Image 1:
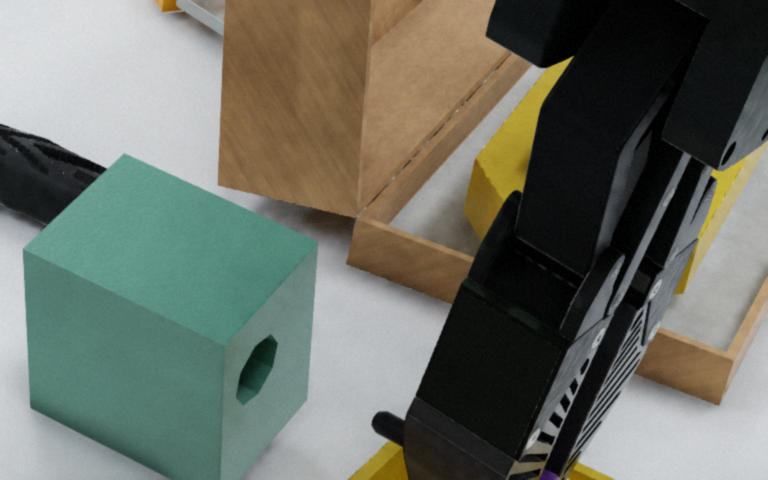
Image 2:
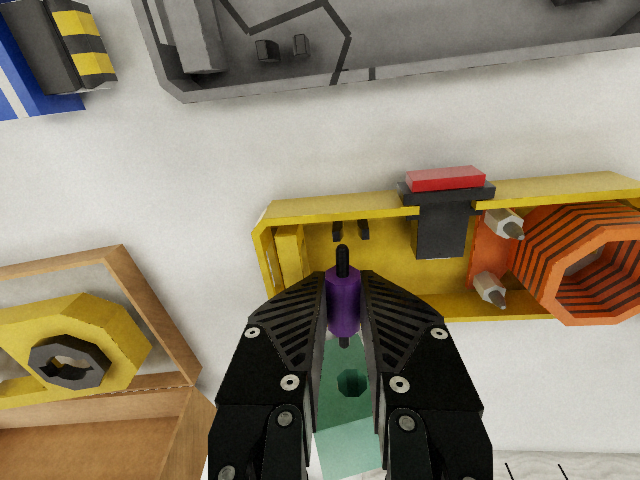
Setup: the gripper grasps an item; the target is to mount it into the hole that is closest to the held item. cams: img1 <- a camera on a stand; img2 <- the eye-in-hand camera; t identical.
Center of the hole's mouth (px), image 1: (256, 369)
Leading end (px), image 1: (375, 418)
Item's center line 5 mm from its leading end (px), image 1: (392, 428)
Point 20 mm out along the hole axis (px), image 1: (326, 403)
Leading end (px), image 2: (344, 345)
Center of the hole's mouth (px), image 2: (351, 382)
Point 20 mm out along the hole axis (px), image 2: (349, 360)
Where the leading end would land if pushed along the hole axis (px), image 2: (347, 383)
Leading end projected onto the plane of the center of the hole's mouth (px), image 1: (262, 364)
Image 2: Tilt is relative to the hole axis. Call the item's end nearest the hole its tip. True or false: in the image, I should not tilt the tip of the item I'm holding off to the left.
True
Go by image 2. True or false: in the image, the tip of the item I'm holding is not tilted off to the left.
False
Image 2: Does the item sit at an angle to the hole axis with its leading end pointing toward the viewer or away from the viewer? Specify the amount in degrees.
Toward, 1°
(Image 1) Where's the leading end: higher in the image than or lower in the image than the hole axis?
Higher
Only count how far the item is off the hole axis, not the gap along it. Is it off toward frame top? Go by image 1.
Yes
